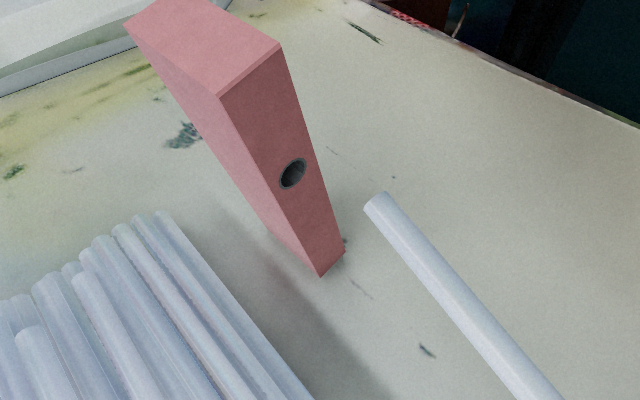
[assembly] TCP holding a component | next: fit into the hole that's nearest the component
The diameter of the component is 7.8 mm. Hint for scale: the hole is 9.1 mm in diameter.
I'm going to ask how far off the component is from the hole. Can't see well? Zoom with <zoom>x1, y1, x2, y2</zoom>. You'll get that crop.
<zoom>200, 70, 440, 310</zoom>
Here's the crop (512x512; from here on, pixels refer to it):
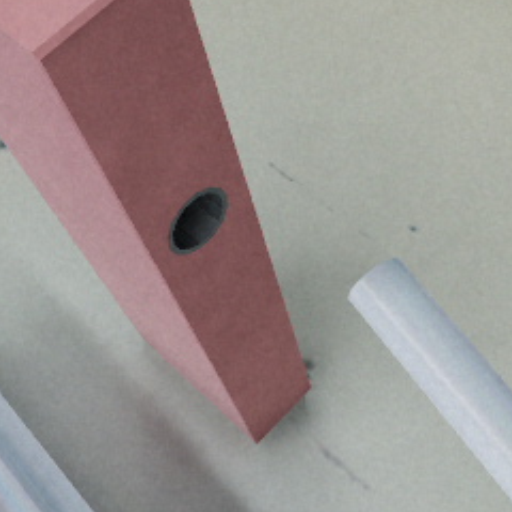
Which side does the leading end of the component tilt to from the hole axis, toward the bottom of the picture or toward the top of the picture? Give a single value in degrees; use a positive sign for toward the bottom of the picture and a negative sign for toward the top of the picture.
-13
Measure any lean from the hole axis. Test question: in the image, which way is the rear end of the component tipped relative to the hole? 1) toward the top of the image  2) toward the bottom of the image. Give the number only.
2
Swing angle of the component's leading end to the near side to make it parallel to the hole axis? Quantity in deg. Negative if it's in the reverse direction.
-6
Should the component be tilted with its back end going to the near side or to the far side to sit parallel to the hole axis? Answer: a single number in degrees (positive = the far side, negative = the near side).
-6
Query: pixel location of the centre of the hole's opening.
[198, 221]
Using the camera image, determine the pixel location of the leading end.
[372, 277]
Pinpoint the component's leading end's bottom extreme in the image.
[347, 298]
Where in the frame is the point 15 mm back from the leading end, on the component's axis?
[454, 376]
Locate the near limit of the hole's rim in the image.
[182, 211]
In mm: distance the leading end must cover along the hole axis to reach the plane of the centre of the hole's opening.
25 mm
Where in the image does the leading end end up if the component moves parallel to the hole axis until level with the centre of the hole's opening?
[231, 173]
